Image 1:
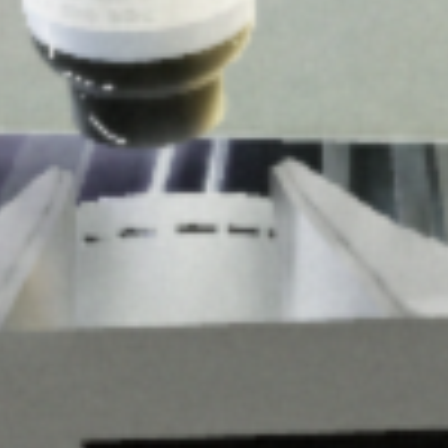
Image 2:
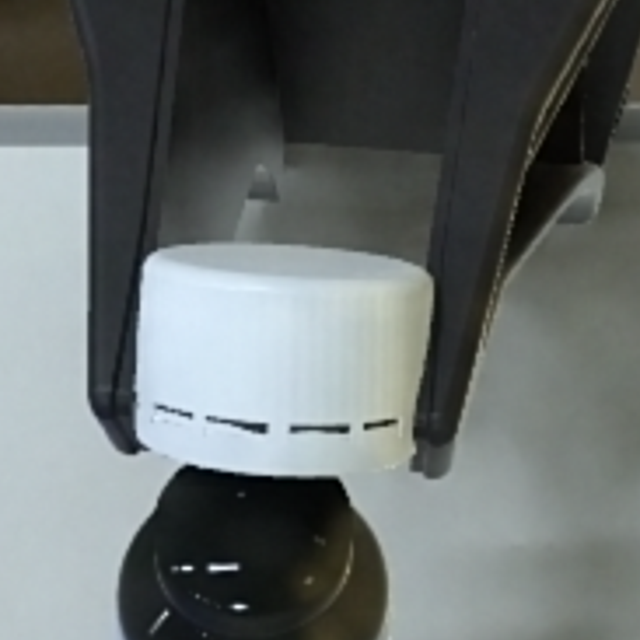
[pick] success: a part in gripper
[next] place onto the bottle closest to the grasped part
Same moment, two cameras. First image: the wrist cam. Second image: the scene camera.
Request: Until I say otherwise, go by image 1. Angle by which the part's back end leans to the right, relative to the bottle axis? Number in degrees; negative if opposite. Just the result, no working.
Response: -2

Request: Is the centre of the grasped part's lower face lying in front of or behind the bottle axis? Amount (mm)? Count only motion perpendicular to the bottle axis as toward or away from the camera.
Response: 0.2 mm behind

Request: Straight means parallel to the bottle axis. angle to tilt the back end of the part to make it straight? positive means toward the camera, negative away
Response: -37°

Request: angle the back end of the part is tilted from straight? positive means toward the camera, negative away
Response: +37°

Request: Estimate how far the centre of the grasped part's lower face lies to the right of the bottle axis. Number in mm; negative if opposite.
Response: 2.0

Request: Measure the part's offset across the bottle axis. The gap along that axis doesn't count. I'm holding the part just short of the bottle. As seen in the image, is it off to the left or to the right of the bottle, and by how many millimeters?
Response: To the right, 2.0 mm
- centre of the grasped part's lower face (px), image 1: x=174, y=207
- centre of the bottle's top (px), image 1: x=148, y=109
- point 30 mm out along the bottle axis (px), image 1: x=168, y=384
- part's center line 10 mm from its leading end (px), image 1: x=180, y=316
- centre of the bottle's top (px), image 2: x=253, y=518
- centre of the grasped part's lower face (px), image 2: x=278, y=438
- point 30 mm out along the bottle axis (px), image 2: x=249, y=247
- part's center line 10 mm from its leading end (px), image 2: x=287, y=307
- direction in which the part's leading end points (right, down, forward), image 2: [-0.07, 0.99, 0.12]
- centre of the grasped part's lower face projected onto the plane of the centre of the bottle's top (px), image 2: x=278, y=523
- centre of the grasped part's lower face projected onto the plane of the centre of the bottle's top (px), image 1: x=167, y=107
